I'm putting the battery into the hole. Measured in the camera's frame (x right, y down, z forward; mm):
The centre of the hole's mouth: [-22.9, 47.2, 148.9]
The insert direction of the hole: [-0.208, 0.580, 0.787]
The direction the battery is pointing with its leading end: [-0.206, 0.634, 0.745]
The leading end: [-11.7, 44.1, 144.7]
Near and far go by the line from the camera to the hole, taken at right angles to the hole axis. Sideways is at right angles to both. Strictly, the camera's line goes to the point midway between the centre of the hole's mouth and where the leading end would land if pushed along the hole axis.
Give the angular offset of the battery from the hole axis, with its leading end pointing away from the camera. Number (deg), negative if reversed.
-3.7

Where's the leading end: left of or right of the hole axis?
right

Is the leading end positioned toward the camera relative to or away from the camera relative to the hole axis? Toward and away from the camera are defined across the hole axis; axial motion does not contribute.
away
